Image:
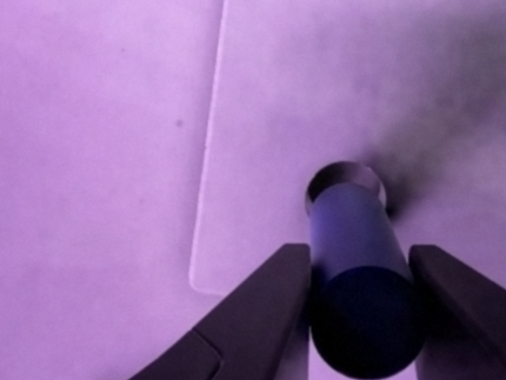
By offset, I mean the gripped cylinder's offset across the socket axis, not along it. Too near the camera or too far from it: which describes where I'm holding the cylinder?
Too far from it.
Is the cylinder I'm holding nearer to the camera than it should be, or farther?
It's farther than it should be.
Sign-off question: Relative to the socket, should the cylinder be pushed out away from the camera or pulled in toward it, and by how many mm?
In toward the camera, 3 mm
